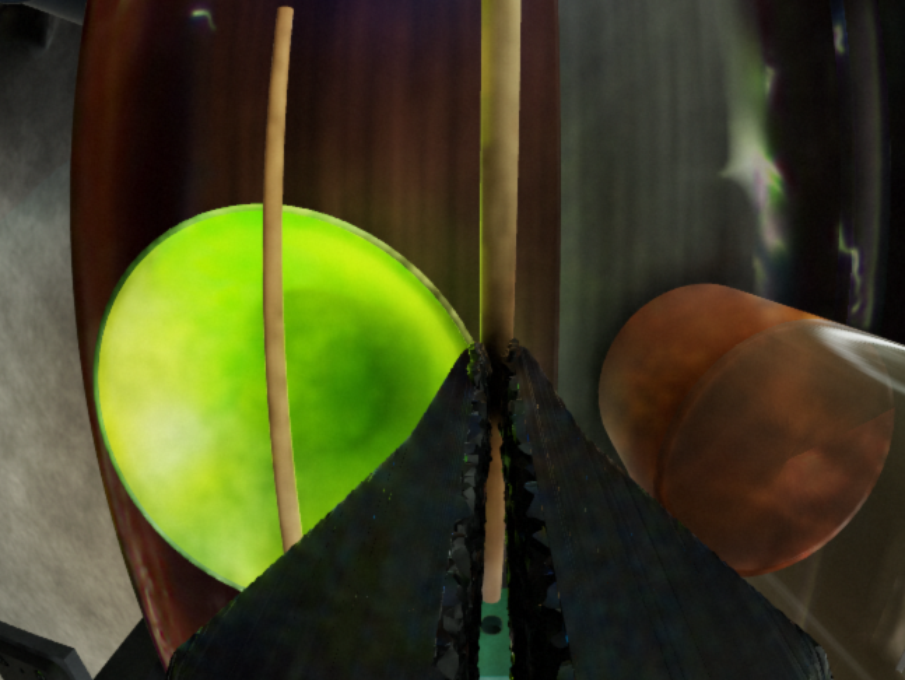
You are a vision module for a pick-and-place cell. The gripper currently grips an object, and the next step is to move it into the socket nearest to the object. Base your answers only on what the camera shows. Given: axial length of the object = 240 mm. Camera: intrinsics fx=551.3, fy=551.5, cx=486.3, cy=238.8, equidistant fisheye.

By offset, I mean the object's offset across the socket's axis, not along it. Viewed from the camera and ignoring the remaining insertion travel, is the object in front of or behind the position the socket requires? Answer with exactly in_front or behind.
behind
